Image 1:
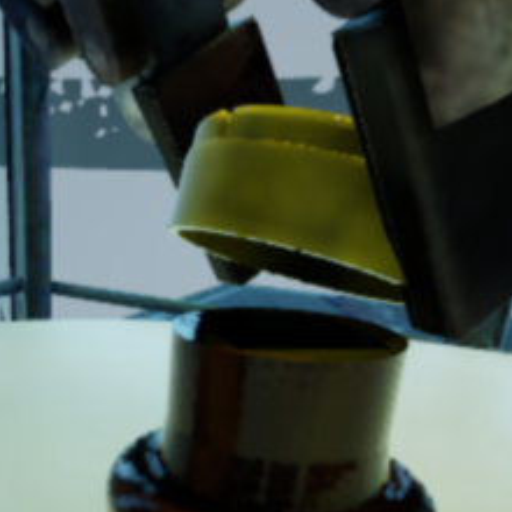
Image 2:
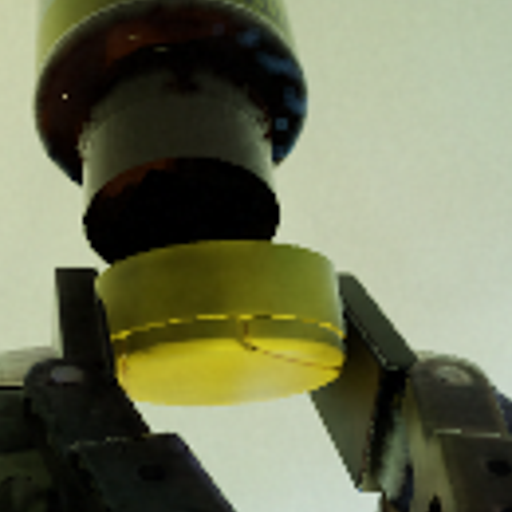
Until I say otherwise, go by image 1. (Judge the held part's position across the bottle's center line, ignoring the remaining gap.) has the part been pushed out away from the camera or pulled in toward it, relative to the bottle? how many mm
pushed out away from the camera, 8 mm
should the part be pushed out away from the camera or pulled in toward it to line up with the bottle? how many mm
pulled in toward the camera, 8 mm
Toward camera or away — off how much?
8 mm away from the camera.
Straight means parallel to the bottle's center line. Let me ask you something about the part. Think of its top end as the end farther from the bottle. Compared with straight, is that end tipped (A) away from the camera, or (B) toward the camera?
A
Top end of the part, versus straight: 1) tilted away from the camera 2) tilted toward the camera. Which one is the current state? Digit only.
1
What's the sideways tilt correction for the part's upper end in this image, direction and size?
Left, 12°
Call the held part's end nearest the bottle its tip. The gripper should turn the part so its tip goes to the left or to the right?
So the tip goes to the right.
